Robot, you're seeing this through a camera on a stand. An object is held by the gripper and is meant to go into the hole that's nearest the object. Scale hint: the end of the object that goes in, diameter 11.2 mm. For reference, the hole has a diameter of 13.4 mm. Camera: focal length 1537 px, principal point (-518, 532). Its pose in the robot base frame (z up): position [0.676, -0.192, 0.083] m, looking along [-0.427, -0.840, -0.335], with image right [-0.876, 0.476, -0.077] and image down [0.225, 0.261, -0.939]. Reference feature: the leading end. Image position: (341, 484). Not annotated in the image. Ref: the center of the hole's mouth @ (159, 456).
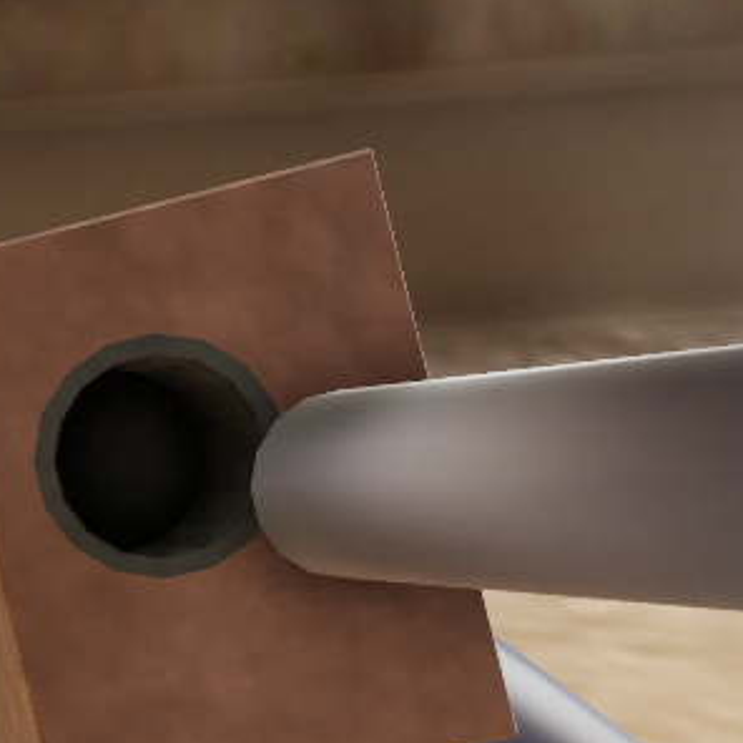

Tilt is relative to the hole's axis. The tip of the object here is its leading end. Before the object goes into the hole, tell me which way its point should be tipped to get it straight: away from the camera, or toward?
Away
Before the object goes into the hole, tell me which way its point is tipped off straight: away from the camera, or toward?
Toward
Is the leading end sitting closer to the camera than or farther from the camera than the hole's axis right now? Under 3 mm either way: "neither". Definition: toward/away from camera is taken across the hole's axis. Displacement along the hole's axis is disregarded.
farther
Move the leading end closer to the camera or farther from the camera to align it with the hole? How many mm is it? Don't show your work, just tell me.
closer, 8 mm
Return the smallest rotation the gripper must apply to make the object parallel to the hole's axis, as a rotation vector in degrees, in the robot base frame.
[2, 2, -7]
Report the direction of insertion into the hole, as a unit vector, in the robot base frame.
[-0.51, -0.80, -0.33]
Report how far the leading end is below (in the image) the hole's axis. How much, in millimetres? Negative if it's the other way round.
2
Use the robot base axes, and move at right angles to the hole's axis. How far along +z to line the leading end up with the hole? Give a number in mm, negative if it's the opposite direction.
2
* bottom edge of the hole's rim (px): (164, 558)
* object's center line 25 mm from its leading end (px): (679, 479)
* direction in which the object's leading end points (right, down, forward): [-0.05, -0.02, 1.00]
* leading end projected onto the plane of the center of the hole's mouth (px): (282, 486)
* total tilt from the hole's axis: 8°
